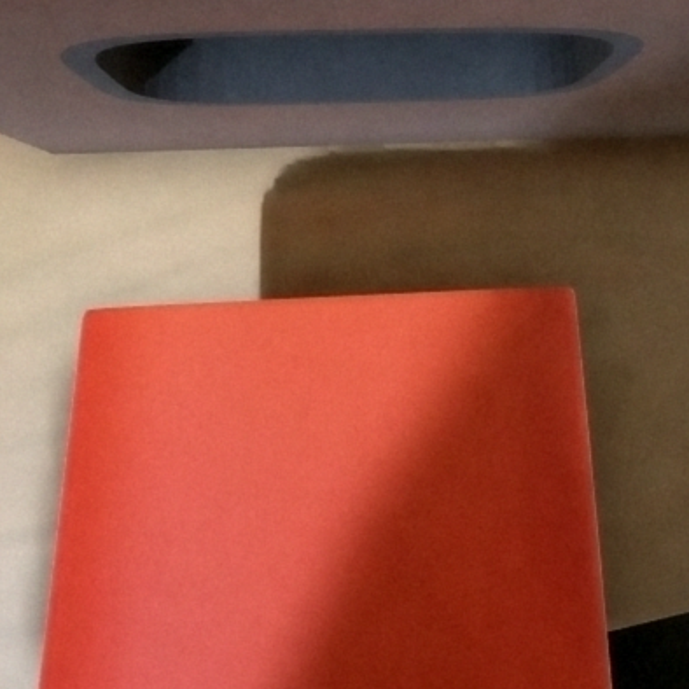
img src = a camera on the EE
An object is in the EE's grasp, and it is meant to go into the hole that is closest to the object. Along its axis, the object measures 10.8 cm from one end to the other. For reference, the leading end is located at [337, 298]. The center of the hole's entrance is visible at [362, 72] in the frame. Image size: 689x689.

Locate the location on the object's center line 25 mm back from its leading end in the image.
[335, 637]
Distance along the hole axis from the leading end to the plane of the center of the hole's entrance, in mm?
19 mm
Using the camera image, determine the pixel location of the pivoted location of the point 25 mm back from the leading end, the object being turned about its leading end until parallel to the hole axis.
[341, 626]
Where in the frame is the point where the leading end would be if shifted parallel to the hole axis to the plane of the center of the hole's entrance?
[335, 86]
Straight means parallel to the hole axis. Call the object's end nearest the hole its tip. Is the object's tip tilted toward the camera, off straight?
No.
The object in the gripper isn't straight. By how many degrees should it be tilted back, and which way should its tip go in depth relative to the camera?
5°, tip toward the camera
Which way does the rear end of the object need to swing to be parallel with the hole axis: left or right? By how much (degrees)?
Right, 1°
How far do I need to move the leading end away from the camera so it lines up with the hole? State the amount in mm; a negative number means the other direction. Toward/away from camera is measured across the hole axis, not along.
-5
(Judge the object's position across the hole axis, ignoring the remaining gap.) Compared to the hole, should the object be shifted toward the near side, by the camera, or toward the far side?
Toward the near side, 5 mm.
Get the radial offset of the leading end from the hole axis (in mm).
6 mm
